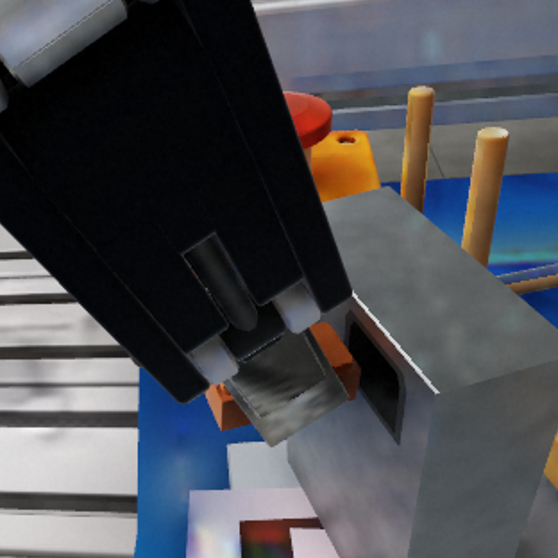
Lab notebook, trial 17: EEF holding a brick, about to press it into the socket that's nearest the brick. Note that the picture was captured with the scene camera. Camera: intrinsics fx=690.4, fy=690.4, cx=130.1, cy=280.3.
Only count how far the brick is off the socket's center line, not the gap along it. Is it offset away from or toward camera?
Away

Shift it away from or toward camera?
Toward

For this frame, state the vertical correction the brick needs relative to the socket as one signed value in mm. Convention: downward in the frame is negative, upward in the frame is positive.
-5 mm

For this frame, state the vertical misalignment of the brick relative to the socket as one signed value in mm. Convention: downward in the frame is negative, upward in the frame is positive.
+5 mm

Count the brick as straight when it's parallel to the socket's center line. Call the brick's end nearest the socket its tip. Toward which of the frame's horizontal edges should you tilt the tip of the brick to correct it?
Toward the top edge

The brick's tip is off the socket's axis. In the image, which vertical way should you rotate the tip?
Up

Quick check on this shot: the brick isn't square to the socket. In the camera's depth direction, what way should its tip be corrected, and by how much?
Toward the camera, 3°

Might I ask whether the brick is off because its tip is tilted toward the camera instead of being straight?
No

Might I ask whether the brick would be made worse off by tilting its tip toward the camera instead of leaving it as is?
No
